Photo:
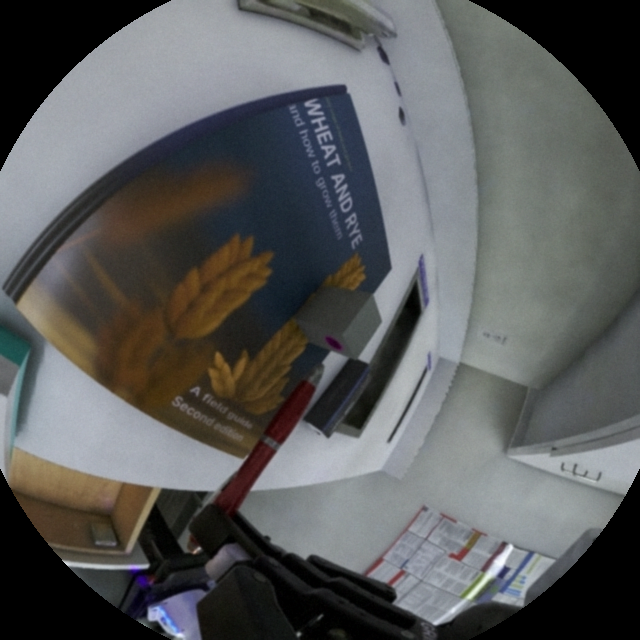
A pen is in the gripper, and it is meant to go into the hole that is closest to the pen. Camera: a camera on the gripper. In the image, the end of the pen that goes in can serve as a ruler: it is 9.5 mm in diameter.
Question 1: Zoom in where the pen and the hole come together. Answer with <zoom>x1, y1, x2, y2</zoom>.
<zoom>280, 320, 380, 420</zoom>
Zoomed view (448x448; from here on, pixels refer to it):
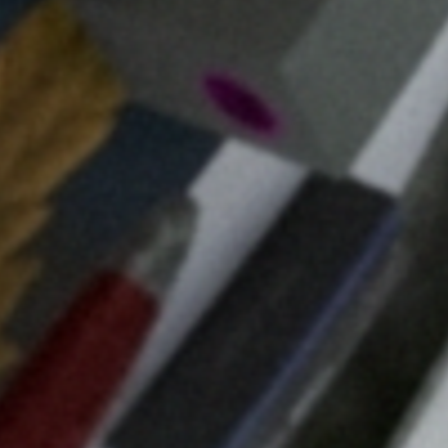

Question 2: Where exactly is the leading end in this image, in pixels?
(188, 200)

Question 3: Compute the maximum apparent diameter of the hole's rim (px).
82

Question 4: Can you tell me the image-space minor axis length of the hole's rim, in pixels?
29

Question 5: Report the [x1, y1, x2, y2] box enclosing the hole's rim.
[207, 77, 274, 132]

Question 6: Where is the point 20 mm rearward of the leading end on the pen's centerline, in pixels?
(110, 320)

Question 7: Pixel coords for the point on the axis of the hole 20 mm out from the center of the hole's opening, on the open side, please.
(155, 217)

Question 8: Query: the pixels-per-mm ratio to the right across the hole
7.2

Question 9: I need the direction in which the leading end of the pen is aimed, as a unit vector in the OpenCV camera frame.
[0.50, -0.68, 0.54]

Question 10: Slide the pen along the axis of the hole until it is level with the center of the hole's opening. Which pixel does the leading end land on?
(252, 114)

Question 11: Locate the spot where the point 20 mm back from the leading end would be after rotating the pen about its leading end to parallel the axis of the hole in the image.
(98, 318)

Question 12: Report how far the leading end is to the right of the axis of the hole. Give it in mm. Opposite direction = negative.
2.2

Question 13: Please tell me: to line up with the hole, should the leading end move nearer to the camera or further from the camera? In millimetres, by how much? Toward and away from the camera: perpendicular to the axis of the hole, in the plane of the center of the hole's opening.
0.0 mm

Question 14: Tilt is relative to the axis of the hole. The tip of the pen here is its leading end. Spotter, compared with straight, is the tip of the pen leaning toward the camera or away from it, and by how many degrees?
Away from the camera, 9°

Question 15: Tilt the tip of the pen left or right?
Right
